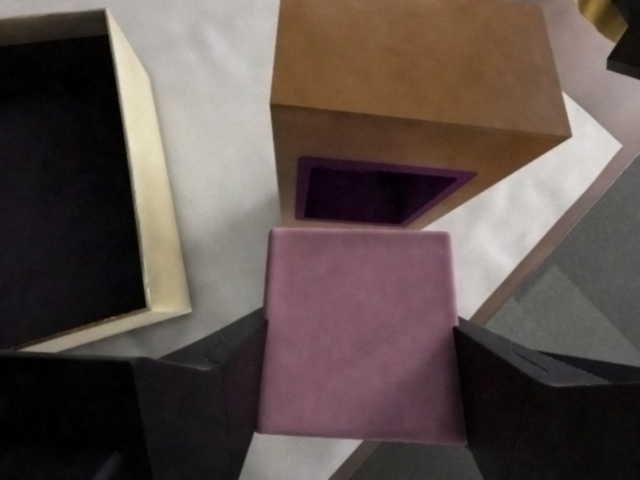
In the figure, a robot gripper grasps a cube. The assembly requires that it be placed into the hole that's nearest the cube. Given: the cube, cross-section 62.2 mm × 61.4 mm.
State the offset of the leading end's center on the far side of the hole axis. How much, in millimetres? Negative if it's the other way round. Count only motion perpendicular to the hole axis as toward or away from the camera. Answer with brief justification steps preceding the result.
Leading end at (352, 246), hole at (366, 201)
Gap along the axis ≈ 28.2 mm
Pushed straight in, it lands at (352, 188)
Its miss has a component of 13.2 px towards the camera
Scale that way ≈ 0.84 px/mm
Offset = 13.2 / 0.84 = 15.7 mm
Answer: -15.7
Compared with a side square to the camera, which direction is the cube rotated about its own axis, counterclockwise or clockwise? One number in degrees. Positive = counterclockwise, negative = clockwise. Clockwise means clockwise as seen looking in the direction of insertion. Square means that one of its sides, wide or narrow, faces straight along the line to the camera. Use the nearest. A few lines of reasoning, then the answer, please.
Across its leading end, its midline runs from (284, 245) to (421, 248)
Square to the camera, that would run from (285, 246) to (423, 247)
So it's rolled about 4° clockwise
Answer: -4
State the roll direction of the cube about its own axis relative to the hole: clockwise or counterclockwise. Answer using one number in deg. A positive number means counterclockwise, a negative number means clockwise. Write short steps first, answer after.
Across its leading end, its midline runs from (284, 245) to (421, 248)
Matched to the hole, that would run from (283, 243) to (417, 250)
So it's rolled about 9° counterclockwise
Answer: +9
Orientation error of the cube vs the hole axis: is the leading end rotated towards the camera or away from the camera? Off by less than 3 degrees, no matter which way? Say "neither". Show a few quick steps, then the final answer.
If it were straight, the cube would be seen about 76° from end-on
It's seen about 78° from end-on
Its rear end leans 78 - 76 = 2° away from the camera, so its leading end points towards the camera
Answer: neither
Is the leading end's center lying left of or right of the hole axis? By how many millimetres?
left, 6.9 mm
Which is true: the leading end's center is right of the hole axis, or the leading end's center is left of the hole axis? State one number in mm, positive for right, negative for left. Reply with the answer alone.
-6.9
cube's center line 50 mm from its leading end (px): (351, 368)
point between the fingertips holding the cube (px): (351, 314)
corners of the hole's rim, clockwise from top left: (311, 164), (459, 177), (400, 224), (303, 217)
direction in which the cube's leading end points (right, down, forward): [0.03, -0.97, 0.23]
